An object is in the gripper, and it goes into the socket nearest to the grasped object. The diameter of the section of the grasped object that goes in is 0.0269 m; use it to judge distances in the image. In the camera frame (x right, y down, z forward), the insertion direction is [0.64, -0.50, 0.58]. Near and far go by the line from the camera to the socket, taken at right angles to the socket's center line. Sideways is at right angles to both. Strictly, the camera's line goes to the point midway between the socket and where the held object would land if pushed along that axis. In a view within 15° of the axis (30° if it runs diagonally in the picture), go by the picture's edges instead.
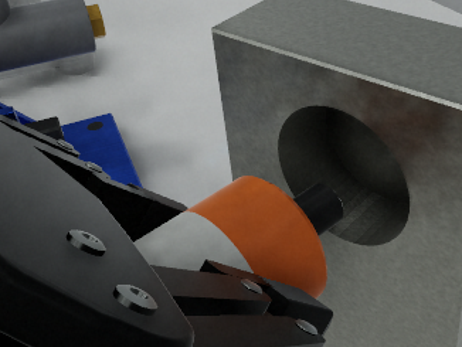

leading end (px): [329, 201]
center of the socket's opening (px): [339, 178]
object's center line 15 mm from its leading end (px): [273, 239]
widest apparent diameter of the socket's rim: 162 px
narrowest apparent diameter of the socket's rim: 104 px
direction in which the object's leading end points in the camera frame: [0.74, -0.47, 0.49]
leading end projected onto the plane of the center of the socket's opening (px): [342, 189]
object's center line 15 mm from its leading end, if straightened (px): [281, 242]
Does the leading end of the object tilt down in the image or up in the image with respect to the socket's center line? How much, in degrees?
5° down
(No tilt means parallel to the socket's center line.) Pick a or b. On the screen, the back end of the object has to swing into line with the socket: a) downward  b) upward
a
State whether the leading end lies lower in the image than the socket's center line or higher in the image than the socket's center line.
lower
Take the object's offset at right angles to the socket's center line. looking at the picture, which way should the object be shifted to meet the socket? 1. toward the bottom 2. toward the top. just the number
2
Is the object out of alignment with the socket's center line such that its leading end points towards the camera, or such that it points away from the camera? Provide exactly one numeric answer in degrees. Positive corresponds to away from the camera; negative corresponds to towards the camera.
-6
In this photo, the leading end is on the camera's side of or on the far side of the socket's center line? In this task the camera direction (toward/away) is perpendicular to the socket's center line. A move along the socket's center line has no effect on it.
far side
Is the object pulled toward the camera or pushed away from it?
pushed
